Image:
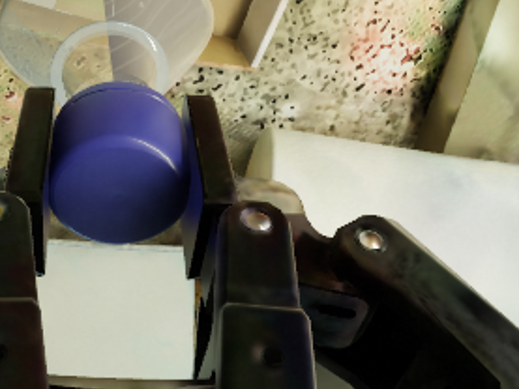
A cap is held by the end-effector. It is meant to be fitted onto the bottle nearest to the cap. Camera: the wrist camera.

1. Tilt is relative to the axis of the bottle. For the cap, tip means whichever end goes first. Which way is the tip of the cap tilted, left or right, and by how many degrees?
Right, 4 degrees
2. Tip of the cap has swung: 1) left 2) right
2
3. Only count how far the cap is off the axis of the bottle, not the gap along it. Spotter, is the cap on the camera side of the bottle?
Yes
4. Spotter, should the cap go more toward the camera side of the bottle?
No
